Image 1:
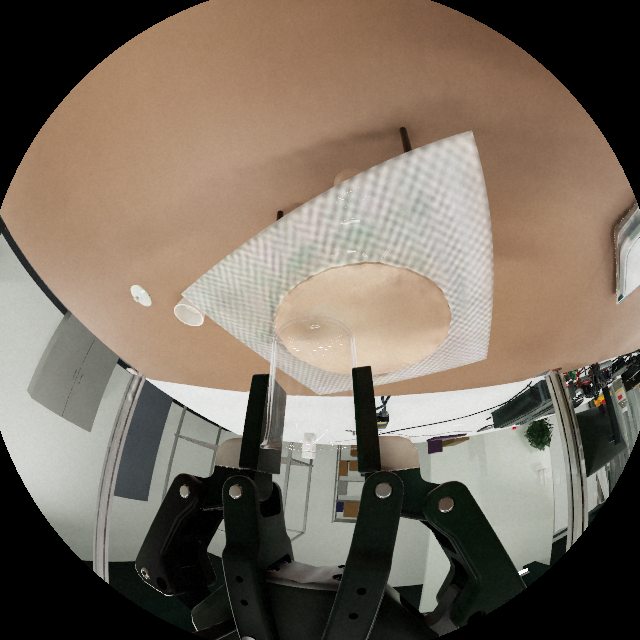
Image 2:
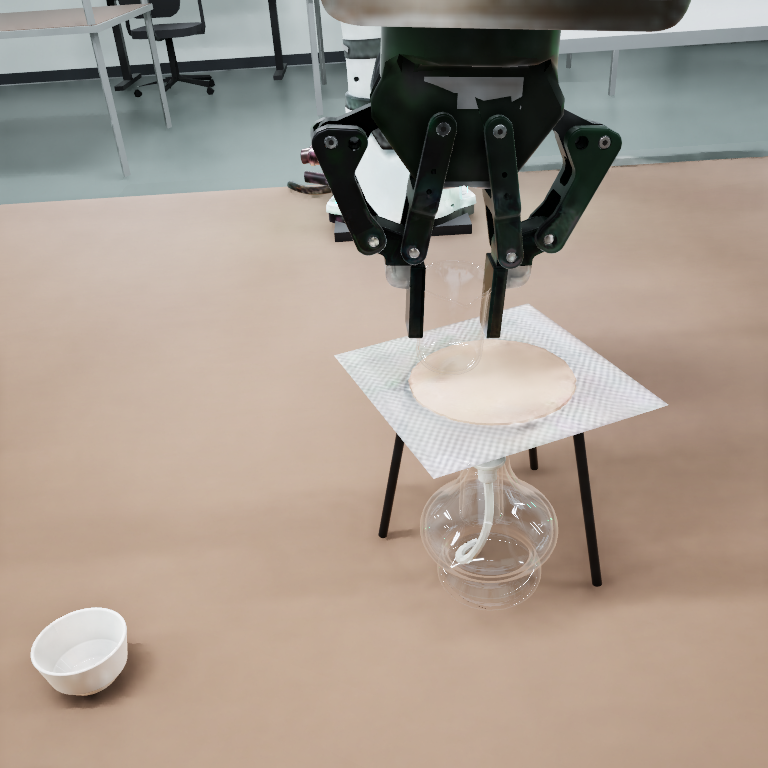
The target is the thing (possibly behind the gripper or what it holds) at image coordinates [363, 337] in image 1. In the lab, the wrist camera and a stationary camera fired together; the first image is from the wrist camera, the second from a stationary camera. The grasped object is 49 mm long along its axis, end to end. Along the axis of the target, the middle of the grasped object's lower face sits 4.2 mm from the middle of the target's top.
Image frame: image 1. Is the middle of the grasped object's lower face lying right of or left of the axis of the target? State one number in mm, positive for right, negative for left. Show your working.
Leading end at x=313, y=331, target at x=363, y=337
Gap along the axis ≈ 4.2 mm
Pushed straight on, it lands at x=314, y=323
Its miss has a component of 49.4 px left
Scale that way ≈ 2.19 px/mm
Offset = 49.4 / 2.19 = 22.6 mm
Answer: -22.6
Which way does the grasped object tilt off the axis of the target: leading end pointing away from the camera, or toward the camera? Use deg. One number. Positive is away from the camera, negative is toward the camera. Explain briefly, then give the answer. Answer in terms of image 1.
Leading end at x=313, y=331
30 mm back along its center line: x=313, y=400
If it were straight, that would be at x=305, y=397
The difference has a component of 3.2 px away from the camera
At about 0.92 px/mm, that's 3.2 / 0.92 = 3.5 mm
Its back end leans asin(3.5 / 30) = 7° that way, so its leading end points toward the camera
Answer: -7
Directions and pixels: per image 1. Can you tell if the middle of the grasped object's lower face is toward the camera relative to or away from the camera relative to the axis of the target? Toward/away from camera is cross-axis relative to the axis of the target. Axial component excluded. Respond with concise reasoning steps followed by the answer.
Image 1: leading end at x=313, y=331, target at x=363, y=337
Image 2: leading end at x=448, y=359, target at x=491, y=376
Let g be the gap along the axis, d the offset away from image 1's camera, and s the offset to the right in image 1
s ≈ -22.6 mm
In image 1 it looks -3.4 mm out along the axis: 0.82 g + 0.56 d + 0.07 s = -3.4
In image 2 it looks 8.2 mm out along the axis: 0.86 g - 0.51 d + 0.01 s = 8.2
Solving: g = 4.2 mm, d = -9.4 mm
Answer: toward
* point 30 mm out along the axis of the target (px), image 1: x=364, y=398
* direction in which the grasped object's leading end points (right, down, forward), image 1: [-0.01, -0.84, 0.54]
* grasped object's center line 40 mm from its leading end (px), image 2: x=454, y=294
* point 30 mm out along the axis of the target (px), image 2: x=492, y=324
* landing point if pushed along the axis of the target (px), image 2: x=448, y=366
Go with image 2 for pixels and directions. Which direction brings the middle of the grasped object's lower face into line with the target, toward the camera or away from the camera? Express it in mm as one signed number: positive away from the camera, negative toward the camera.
-9.7
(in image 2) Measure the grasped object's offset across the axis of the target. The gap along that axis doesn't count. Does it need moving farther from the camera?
No.
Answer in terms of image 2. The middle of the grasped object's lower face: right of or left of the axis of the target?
left
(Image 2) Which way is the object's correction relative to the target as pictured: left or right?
Right
